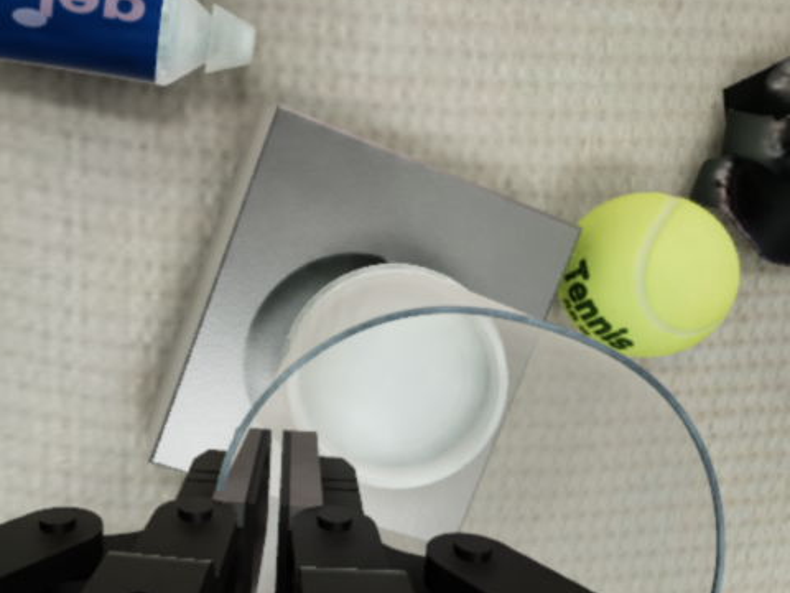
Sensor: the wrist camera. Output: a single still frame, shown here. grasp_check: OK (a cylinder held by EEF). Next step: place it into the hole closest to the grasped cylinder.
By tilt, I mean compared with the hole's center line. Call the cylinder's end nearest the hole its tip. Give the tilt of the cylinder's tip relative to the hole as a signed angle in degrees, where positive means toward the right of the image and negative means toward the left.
+14°
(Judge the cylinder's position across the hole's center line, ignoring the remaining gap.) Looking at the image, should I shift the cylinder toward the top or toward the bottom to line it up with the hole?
Shift it toward the top of the image.
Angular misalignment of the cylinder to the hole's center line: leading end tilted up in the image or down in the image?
Down
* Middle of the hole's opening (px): [349, 361]
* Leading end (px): [392, 374]
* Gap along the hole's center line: 16 mm
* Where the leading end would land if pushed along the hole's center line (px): [377, 363]
